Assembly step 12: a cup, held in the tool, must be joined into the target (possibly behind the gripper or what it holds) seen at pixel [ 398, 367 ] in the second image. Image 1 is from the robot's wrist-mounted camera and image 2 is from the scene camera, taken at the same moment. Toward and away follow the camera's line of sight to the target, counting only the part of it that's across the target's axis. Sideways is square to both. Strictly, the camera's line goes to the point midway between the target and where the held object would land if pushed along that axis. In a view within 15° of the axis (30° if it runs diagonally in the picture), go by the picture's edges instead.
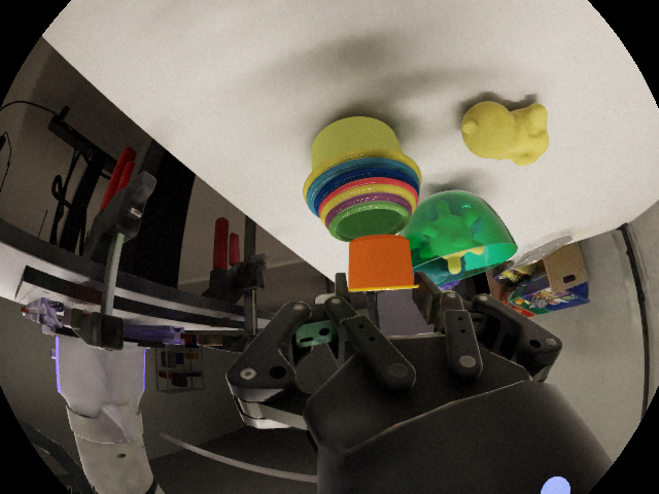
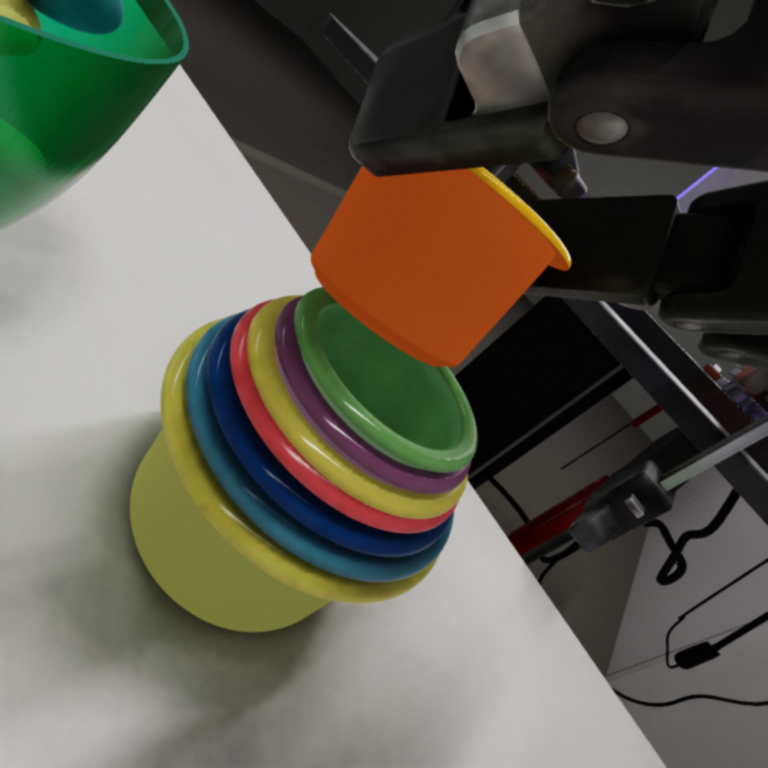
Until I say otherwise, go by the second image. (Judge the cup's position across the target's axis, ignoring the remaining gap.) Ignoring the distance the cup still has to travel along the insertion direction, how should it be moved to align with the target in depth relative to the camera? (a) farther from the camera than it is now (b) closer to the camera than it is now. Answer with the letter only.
b
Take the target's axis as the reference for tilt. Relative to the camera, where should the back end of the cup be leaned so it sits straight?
Toward the camera
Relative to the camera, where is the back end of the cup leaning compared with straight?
Away from the camera
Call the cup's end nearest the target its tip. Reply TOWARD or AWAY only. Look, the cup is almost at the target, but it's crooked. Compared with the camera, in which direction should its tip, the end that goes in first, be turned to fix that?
AWAY
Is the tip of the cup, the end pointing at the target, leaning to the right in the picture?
Yes
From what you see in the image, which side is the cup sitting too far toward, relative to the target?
The left
